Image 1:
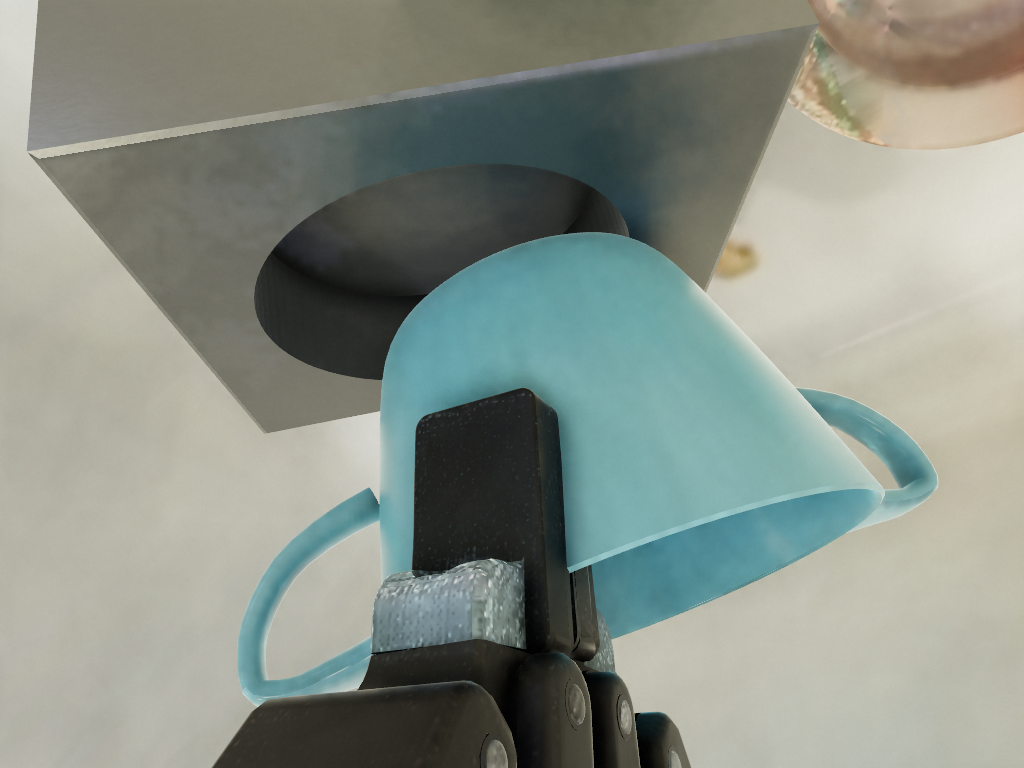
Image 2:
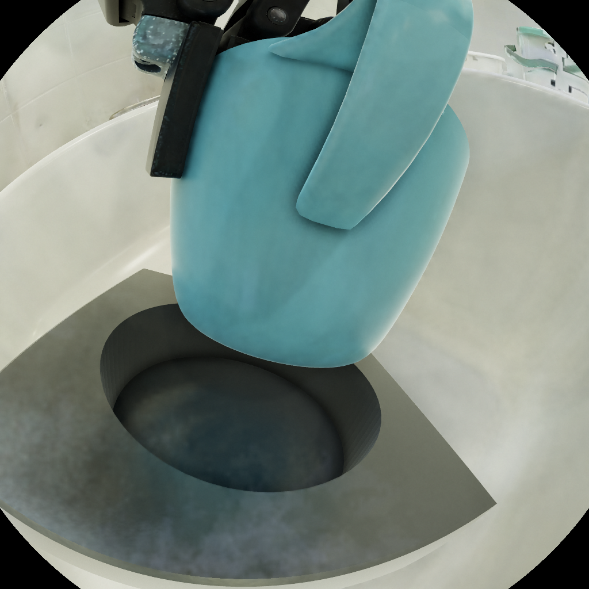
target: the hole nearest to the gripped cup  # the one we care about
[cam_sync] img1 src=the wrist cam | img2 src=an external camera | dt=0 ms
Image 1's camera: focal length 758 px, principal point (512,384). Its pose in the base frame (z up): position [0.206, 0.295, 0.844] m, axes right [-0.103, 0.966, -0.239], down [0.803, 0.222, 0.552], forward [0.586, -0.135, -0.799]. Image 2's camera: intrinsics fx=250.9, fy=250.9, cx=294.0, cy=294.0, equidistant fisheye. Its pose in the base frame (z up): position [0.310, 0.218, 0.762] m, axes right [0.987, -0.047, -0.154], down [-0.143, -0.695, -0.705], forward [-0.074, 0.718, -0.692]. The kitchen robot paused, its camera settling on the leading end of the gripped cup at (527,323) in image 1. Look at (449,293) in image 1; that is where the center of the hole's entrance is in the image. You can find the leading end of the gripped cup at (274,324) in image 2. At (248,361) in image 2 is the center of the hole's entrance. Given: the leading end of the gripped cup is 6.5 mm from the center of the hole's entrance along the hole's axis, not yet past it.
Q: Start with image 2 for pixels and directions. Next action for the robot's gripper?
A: Swing the gripped cup's tail end 2.9° to the right and 6.0° nearer to the camera, pivoting on its leading end. Move the gripped cup 0.47 cm to the left and 1.75 cm nearer to the camera. Then slide it straight in.
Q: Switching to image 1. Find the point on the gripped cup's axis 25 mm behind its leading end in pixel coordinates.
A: (564,418)
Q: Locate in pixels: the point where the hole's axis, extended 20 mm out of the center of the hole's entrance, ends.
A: (465,373)
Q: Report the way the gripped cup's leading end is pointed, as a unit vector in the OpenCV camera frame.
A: [-0.32, -0.85, 0.43]
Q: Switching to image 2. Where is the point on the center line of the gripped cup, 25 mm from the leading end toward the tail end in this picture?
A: (293,252)
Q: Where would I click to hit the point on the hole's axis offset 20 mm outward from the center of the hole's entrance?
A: (266,297)
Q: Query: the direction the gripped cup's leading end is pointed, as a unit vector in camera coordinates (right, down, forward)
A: [-0.25, 0.96, 0.14]
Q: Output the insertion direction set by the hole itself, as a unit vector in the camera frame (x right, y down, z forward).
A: [-0.30, 0.92, 0.24]
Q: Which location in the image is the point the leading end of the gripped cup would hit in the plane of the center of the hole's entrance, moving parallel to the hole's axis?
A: (269,340)
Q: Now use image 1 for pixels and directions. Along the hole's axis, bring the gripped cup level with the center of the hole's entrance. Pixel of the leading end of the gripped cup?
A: (520,299)
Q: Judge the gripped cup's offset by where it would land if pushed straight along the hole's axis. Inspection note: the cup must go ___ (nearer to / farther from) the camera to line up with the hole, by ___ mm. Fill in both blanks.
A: Nearer to, 9.4 mm
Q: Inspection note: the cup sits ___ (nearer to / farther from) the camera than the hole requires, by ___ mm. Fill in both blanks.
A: Farther from, 9.4 mm
